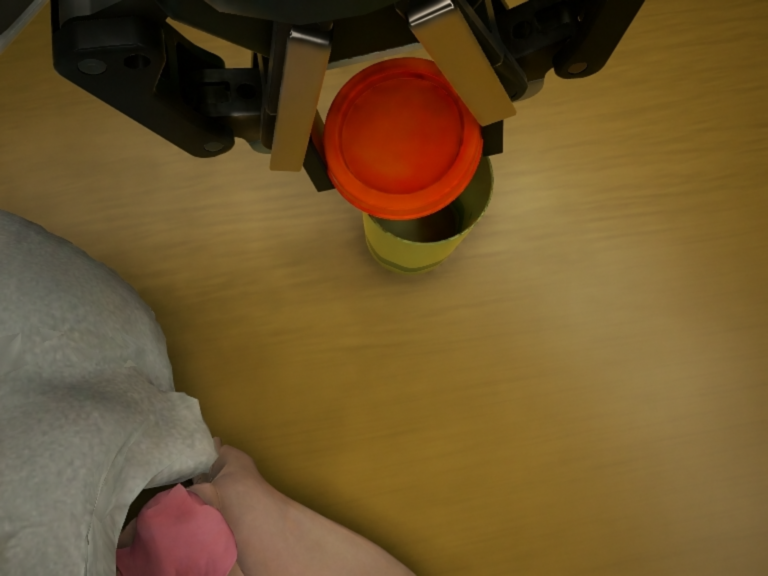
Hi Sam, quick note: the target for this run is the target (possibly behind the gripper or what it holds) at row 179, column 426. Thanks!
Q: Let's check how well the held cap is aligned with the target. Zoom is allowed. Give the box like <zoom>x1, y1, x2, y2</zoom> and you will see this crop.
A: <zoom>160, 20, 490, 350</zoom>
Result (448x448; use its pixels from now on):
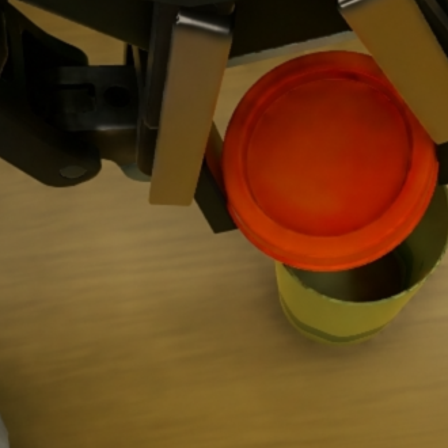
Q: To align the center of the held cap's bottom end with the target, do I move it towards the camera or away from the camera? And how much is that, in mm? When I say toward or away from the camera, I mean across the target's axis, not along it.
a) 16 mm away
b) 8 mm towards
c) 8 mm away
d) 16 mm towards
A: b
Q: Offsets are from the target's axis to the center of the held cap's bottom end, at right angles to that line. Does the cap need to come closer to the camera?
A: Yes.
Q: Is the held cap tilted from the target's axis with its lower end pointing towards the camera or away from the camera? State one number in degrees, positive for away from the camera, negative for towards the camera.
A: 6
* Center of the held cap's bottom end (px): [330, 163]
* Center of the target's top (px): [361, 216]
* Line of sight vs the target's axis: 25°
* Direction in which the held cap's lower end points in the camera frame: [0.11, 0.18, 0.98]
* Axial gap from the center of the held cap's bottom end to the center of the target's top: 12 mm
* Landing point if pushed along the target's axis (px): [329, 185]
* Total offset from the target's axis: 11 mm
